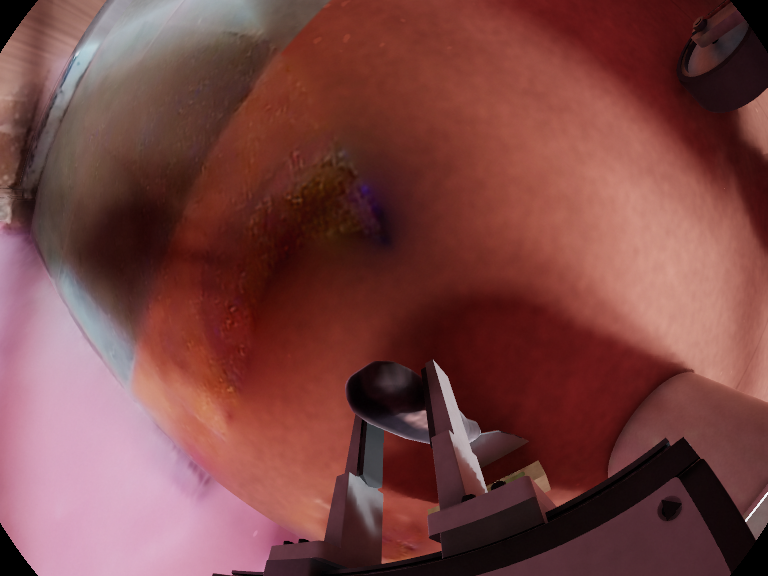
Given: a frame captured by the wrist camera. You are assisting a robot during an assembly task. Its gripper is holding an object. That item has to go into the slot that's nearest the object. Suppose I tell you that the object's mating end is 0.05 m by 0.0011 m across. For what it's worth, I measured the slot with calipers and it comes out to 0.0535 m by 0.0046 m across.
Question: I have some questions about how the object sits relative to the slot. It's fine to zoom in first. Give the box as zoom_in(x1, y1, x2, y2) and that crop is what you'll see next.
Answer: zoom_in(340, 266, 650, 576)
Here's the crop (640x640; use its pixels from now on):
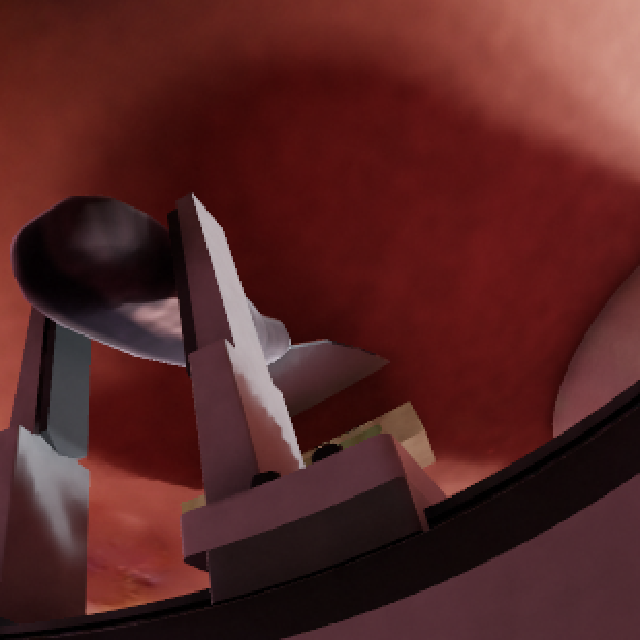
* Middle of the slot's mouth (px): [324, 455]
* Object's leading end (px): [339, 390]
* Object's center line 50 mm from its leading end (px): [301, 372]
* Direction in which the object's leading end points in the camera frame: [0.59, 0.57, 0.58]
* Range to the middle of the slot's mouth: 29.4 cm
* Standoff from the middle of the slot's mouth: 14.1 mm
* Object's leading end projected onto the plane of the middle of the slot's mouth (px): [346, 404]
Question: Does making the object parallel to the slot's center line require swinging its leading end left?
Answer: Yes
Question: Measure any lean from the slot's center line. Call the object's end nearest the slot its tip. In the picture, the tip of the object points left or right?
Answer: right
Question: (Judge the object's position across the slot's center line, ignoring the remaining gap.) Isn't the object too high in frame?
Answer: Yes
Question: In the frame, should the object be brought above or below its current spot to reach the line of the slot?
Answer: Below
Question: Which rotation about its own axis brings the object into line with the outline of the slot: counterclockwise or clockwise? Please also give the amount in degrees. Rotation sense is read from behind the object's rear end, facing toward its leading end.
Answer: Counterclockwise, 1.4°
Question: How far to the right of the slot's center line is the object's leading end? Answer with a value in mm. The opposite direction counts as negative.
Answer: 15.5
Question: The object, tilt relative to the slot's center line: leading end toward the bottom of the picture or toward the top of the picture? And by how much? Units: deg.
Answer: Up, 16.7°
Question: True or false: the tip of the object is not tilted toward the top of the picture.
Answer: False
